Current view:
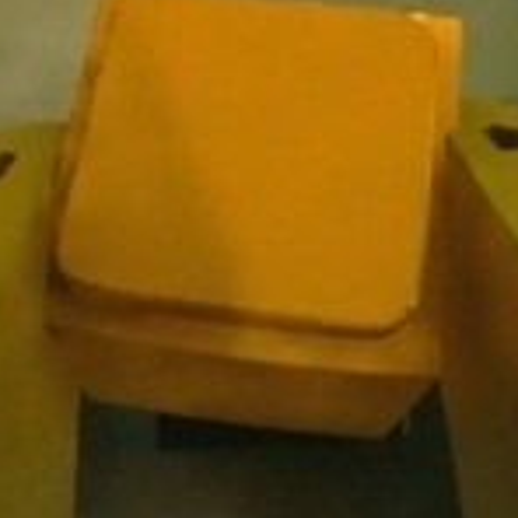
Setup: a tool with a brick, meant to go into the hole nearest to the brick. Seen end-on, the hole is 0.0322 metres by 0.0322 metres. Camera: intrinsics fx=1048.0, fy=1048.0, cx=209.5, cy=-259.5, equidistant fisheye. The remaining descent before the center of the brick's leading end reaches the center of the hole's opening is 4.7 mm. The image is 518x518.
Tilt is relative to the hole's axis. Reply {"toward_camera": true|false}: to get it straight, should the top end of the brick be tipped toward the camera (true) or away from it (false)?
{"toward_camera": false}
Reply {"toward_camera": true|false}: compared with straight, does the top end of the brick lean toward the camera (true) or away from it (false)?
{"toward_camera": true}
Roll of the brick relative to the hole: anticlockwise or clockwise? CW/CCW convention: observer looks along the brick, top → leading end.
clockwise
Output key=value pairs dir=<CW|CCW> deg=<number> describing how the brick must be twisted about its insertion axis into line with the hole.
dir=CCW deg=10.2
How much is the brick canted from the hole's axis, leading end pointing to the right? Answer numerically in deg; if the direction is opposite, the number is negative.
-4.2
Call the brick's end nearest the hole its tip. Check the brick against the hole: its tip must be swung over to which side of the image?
Right
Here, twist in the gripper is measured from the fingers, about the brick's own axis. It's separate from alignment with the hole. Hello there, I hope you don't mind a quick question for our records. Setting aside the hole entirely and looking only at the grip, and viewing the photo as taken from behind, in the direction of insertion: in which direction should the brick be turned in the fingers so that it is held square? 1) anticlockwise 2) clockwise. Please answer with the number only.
1
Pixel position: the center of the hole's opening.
(255, 315)
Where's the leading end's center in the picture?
(257, 289)
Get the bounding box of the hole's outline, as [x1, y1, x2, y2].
[112, 182, 410, 450]
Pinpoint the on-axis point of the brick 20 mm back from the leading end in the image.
(256, 236)
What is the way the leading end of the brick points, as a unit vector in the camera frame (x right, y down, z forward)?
[0.04, 0.71, 0.71]
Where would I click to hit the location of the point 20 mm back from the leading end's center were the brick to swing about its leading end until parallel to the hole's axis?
(233, 215)
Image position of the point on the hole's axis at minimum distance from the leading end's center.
(251, 301)
